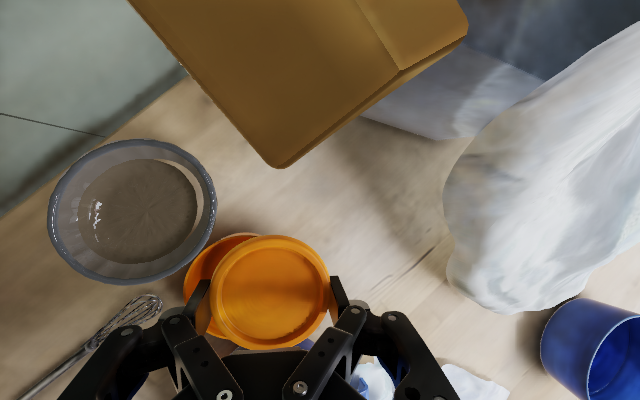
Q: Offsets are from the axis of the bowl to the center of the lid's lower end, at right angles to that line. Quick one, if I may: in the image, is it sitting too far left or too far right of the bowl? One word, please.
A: right

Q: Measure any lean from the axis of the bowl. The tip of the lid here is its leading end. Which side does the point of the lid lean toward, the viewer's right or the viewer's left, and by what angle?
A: The viewer's right, 6.0°

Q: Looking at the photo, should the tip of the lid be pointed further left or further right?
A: It should be pointed further left.
